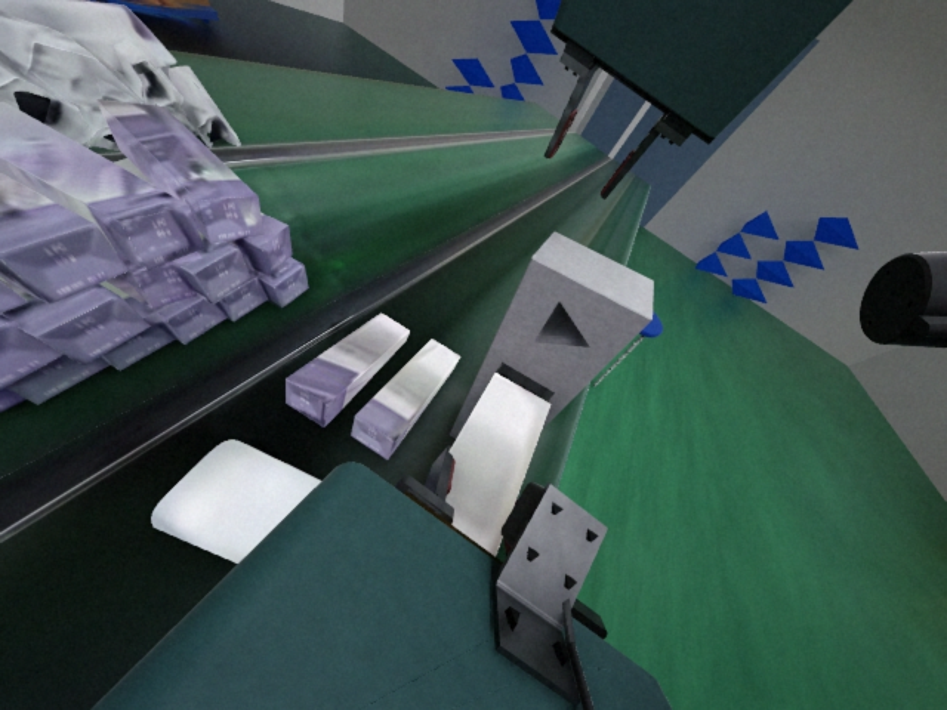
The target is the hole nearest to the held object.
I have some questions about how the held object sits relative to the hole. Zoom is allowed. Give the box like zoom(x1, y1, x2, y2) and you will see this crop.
zoom(350, 320, 630, 600)
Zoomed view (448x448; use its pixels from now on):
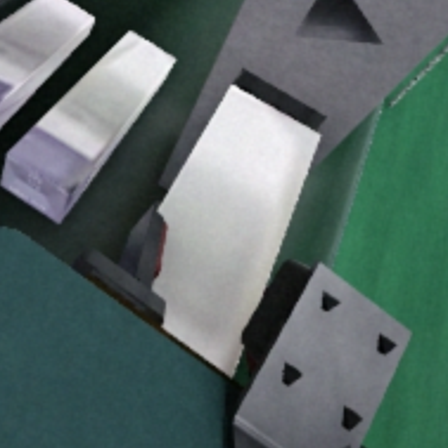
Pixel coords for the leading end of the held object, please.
(260, 130)
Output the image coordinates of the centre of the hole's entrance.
(267, 115)
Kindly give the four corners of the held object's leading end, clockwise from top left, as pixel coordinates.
(231, 84), (321, 134), (286, 172), (209, 127)
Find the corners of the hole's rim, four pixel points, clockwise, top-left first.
(241, 67), (327, 117), (290, 158), (216, 113)
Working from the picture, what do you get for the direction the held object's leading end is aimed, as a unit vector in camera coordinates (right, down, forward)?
[0.45, -0.63, 0.63]
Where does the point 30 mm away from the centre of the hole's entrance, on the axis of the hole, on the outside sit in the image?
(247, 155)
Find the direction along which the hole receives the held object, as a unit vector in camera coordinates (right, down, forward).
[0.45, -0.59, 0.68]
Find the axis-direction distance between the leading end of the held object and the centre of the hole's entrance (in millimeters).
14.7 mm
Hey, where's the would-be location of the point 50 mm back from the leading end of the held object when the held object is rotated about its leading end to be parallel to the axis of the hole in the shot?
(221, 208)
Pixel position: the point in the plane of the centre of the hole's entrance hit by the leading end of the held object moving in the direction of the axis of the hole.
(270, 112)
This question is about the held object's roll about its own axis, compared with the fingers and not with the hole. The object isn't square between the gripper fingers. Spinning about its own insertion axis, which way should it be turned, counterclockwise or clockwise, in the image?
clockwise
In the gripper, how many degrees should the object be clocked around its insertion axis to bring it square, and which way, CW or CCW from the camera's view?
14° CW
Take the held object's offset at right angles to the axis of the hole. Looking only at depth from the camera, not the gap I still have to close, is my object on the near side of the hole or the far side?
It's on the near side.
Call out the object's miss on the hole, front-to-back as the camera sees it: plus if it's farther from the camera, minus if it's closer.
-3.3 mm
